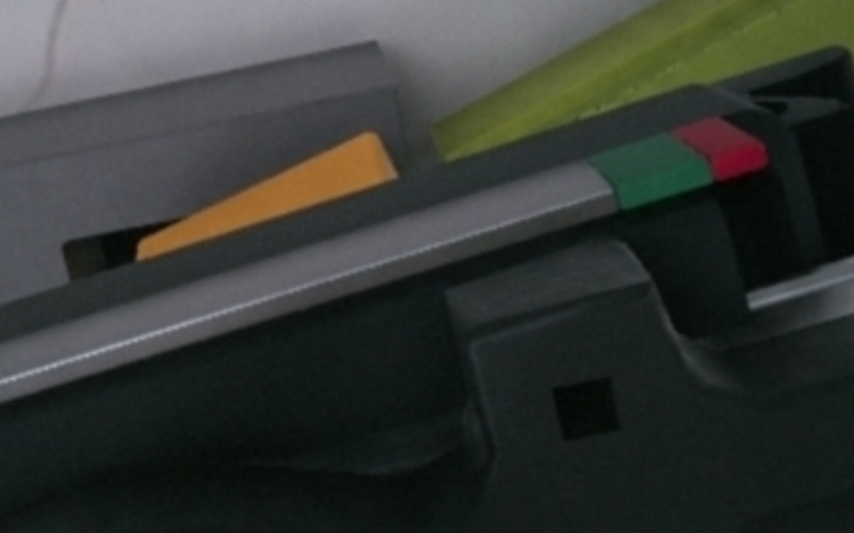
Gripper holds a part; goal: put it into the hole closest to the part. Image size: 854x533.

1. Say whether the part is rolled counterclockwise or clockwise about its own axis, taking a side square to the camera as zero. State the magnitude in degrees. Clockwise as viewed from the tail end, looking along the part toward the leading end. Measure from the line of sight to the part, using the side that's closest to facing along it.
counterclockwise, 20°
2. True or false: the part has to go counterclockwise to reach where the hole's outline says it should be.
False.
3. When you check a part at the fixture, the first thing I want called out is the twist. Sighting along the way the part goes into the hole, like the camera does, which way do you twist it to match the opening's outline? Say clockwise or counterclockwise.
clockwise
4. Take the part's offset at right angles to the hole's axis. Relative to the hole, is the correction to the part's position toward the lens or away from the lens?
Away from the lens
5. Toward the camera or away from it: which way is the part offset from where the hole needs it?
Toward
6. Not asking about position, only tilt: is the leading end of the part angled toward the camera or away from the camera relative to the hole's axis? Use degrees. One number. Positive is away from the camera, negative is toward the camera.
-7
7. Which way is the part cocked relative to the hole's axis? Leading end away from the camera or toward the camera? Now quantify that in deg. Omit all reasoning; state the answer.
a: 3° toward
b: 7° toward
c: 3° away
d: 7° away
b
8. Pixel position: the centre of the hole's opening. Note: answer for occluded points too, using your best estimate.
(219, 340)
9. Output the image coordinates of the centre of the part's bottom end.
(311, 293)
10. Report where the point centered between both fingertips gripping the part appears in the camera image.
(316, 357)
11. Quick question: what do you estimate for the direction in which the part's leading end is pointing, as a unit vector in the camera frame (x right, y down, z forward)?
[0.01, -0.40, 0.92]
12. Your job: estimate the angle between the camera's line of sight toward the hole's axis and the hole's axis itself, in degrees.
22°
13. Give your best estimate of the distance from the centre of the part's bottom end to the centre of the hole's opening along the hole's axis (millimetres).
4.4 mm
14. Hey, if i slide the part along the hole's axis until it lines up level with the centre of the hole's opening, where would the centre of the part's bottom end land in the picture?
(310, 281)
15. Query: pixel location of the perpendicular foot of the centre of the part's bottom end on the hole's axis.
(218, 353)
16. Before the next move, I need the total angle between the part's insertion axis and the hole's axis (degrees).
7°
